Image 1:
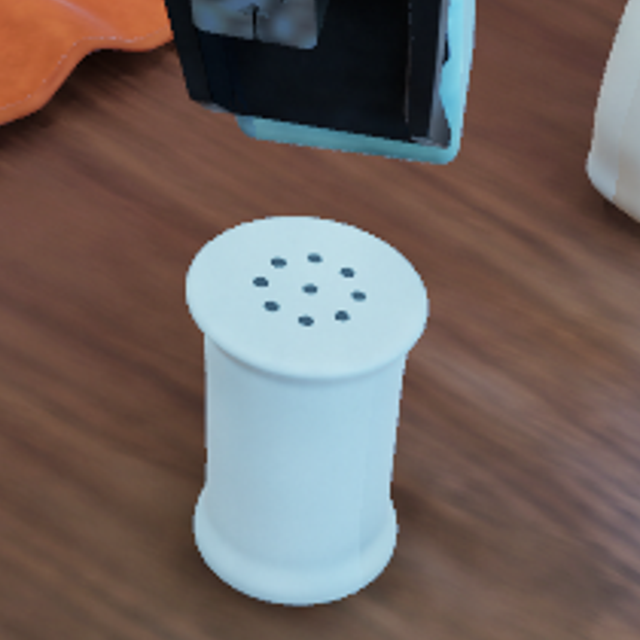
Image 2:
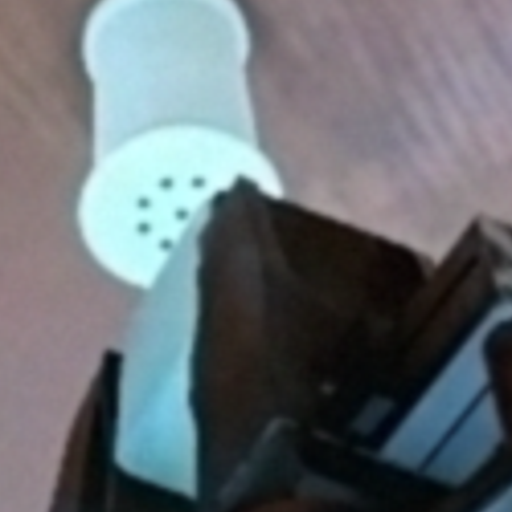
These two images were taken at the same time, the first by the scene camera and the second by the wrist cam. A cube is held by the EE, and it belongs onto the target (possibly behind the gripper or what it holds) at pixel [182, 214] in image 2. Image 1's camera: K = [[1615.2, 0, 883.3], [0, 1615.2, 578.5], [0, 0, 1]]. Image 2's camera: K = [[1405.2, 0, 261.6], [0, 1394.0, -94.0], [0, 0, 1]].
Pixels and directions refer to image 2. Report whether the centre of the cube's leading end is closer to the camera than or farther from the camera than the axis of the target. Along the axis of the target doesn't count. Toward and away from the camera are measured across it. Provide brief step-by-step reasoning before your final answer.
Image 2: leading end at [250, 292], target at [182, 214]
Image 1: leading end at [360, 93], target at [310, 289]
Let g be the gap along the axis, d the offset away from image 2's camera, and s the offset to the right in image 2
s ≈ 7.8 mm
In image 2 it looks 10.7 mm out along the axis: 0.61 g + 0.79 d - 0.02 s = 10.7
In image 1 it looks 24.1 mm out along the axis: 0.74 g - 0.6 d + 0.3 s = 24.1
Solving: g = 24.9 mm, d = -5.5 mm
Answer: Closer
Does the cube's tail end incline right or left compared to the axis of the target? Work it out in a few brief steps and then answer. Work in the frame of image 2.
Leading end at [250, 292]
10 mm back along its center line: [252, 347]
If it were straight, that would be at [258, 347]
The difference has a component of 6.6 px left
At about 8.27 px/mm, that's 6.6 / 8.27 = 0.8 mm
Its tail end leans asin(0.8 / 10) = 5° that way, so its leading end points right
Answer: Left
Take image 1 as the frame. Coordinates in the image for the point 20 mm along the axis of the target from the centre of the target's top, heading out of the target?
[316, 164]
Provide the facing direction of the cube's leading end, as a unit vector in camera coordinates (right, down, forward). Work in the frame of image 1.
[-0.23, 0.60, 0.77]
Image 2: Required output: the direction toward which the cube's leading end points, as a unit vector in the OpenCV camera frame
[-0.03, -0.43, 0.90]
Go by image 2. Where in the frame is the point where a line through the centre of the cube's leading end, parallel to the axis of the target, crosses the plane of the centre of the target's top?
[232, 175]
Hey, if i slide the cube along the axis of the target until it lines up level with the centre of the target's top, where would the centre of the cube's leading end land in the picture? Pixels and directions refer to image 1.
[348, 249]
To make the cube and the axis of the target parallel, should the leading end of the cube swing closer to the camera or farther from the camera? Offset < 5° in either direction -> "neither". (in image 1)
neither
